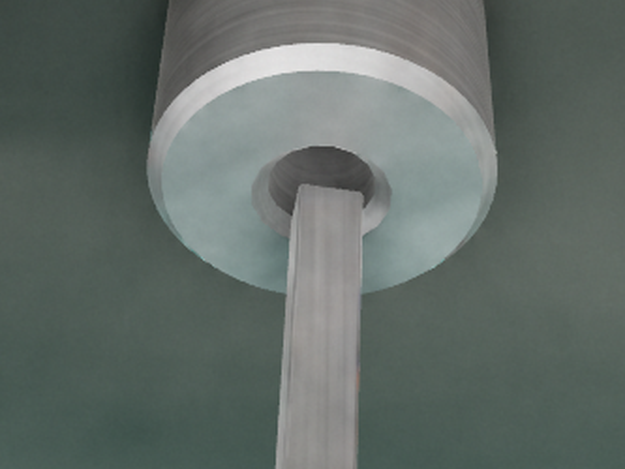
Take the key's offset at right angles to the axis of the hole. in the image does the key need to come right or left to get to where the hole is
left
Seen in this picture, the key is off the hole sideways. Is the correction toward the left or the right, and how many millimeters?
Toward the left, 1 mm
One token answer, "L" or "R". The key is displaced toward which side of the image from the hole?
R
